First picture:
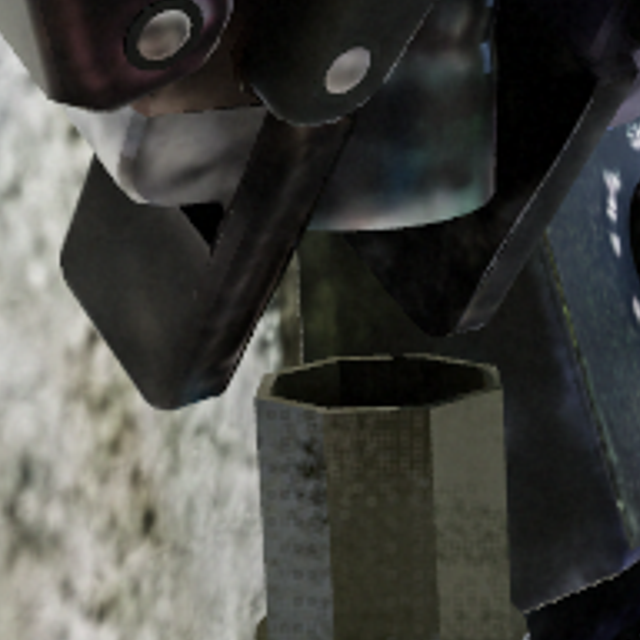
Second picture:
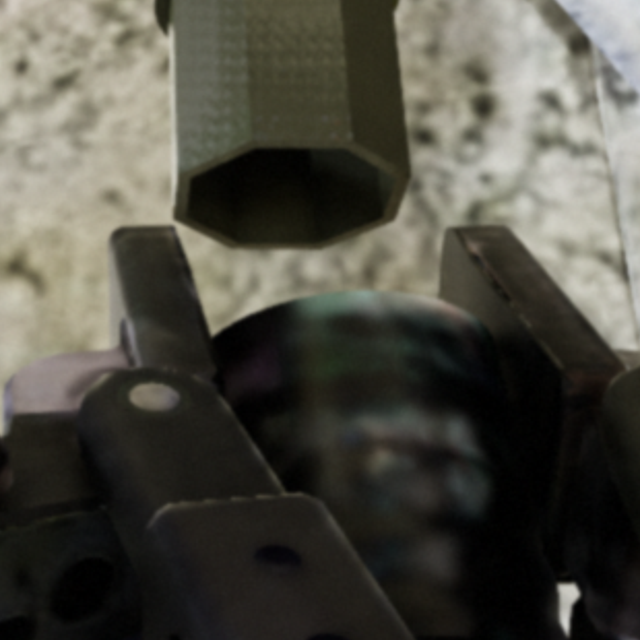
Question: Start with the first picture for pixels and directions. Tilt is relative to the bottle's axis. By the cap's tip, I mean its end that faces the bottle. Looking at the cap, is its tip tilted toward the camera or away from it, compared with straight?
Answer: away
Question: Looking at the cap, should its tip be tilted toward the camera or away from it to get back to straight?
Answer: toward
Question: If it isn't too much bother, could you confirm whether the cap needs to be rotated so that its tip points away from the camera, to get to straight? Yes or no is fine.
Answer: No
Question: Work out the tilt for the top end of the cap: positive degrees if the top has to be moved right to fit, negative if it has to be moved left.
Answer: -3°
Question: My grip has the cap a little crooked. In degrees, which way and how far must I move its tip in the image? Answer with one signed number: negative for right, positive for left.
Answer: -3°
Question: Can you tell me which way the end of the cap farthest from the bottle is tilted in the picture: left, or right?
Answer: Right
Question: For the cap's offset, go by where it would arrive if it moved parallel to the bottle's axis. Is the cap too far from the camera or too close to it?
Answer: Too close to the camera, by 2.0 mm.
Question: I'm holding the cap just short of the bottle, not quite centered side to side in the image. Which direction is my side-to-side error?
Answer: Leftward.
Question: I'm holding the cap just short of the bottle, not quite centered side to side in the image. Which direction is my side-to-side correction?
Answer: Rightward.
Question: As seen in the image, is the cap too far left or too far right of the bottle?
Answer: Too far left
